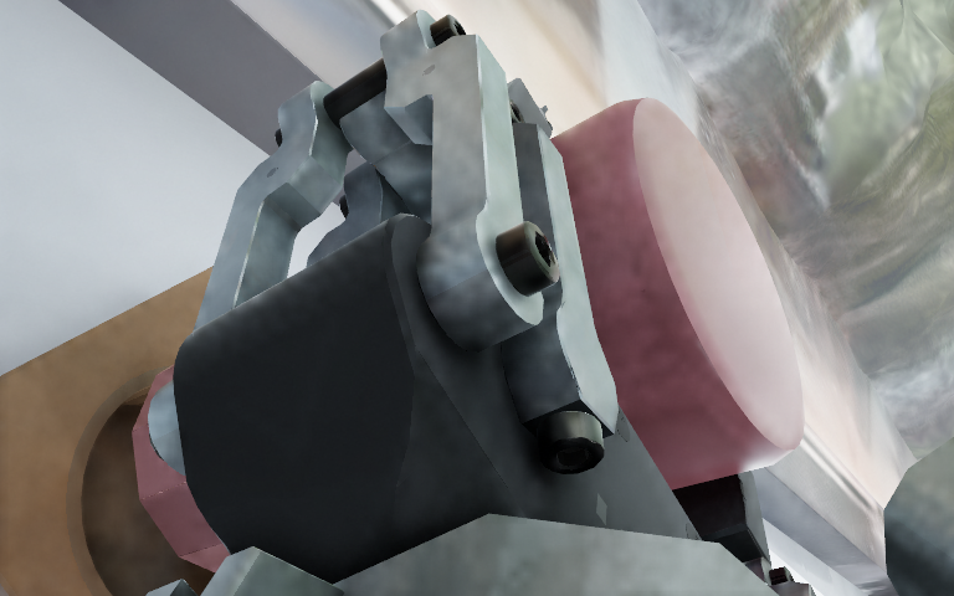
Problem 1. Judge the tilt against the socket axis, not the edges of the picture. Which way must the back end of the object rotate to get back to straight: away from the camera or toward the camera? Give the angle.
Away from the camera, 2°

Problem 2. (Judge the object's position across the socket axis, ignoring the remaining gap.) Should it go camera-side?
Yes.

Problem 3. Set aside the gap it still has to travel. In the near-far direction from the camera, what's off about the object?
It's too far from the camera.

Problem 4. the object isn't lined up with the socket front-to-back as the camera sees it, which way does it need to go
forward, toward the camera

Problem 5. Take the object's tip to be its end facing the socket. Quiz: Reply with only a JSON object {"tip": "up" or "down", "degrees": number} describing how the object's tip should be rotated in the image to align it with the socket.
{"tip": "up", "degrees": 2}

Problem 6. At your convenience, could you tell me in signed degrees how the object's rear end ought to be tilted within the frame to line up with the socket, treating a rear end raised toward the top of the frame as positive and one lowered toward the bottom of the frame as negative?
-2°

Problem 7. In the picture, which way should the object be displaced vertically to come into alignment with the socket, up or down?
Down

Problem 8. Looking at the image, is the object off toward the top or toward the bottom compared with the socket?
It's off toward the top of the image.

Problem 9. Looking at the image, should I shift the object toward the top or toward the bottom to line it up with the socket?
Shift it toward the bottom of the image.
